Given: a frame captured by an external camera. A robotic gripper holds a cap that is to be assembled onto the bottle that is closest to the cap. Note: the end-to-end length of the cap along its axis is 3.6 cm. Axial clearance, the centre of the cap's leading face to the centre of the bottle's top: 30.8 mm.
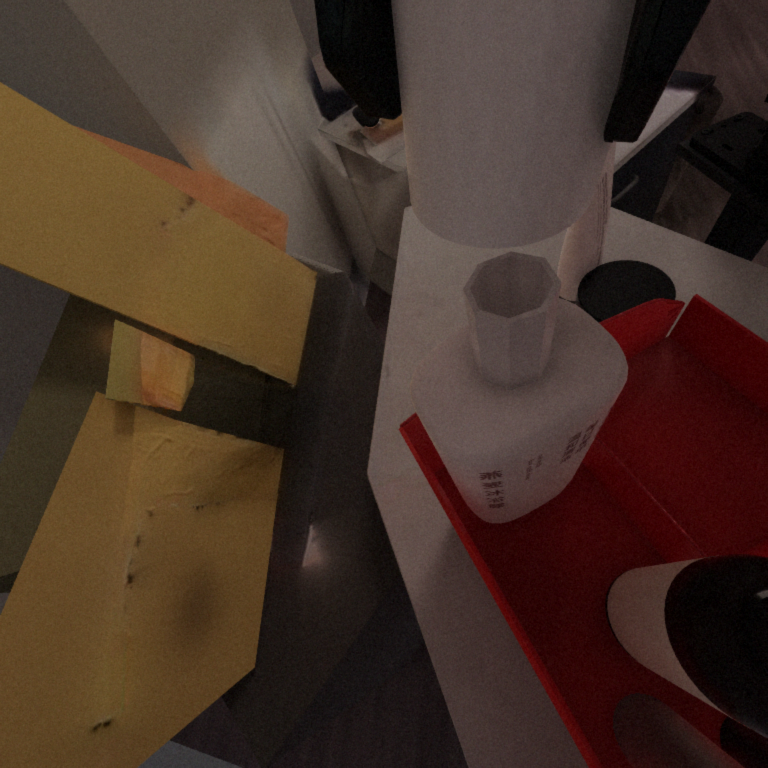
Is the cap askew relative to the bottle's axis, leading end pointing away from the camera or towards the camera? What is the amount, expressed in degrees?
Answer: Towards, 1 degree
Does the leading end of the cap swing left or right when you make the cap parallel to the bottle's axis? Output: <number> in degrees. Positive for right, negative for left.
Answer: 7
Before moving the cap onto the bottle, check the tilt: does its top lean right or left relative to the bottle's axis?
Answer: Right
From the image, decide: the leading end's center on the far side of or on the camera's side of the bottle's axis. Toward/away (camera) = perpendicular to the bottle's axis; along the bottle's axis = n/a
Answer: Camera's side
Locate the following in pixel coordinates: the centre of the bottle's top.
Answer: [509, 286]
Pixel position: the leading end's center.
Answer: [497, 186]
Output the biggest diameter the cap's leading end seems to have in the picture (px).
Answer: 184 px
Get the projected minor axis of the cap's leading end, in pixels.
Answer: 112 px
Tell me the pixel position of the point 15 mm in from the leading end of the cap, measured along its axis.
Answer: [511, 62]
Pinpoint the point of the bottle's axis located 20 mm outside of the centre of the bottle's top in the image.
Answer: [509, 210]
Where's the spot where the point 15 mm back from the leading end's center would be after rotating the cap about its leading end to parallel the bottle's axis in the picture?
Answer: [494, 67]
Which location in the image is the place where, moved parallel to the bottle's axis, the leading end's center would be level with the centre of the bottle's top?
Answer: [502, 314]
